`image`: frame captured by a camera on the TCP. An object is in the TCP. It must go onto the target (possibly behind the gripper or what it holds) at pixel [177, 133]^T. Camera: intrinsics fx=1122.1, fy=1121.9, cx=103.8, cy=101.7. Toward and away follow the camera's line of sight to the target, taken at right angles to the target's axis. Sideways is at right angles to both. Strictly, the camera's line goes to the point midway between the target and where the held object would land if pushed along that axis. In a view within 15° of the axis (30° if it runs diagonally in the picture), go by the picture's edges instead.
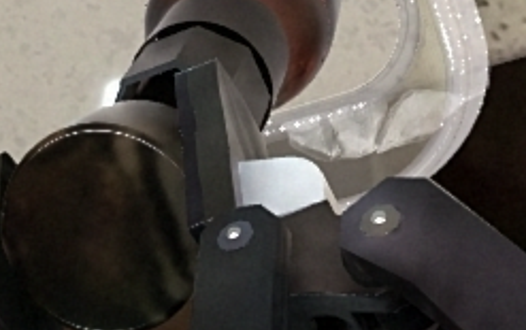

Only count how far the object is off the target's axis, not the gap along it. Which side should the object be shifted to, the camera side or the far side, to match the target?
The camera side, 5.9 mm.

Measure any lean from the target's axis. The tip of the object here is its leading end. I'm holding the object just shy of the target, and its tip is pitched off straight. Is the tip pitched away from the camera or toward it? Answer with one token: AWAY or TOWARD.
AWAY

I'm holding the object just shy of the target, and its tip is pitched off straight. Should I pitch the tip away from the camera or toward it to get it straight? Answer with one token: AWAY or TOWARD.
TOWARD

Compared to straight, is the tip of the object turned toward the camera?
No
